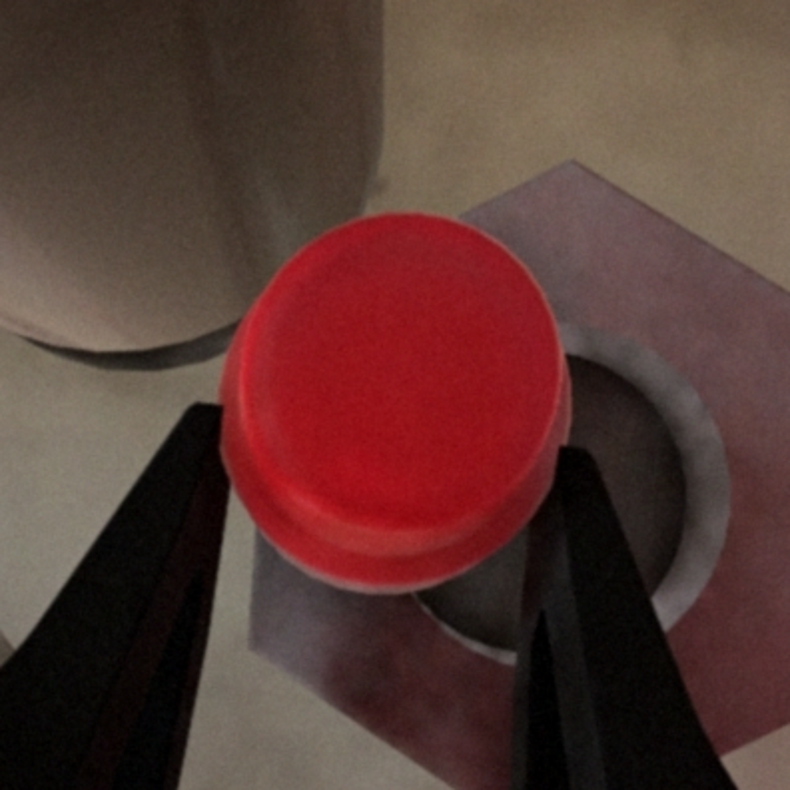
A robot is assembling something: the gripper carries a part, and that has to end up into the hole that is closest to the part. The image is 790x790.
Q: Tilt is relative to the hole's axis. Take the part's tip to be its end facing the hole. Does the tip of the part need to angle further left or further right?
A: Further right

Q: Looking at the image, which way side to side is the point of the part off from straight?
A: Left

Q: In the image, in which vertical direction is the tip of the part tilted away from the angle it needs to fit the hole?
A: Down

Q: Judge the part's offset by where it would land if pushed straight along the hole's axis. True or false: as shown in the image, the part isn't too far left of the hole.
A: False

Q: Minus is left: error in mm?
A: -20 mm

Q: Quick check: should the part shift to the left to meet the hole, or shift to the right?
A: It should shift to the right.

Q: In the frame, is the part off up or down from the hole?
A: up
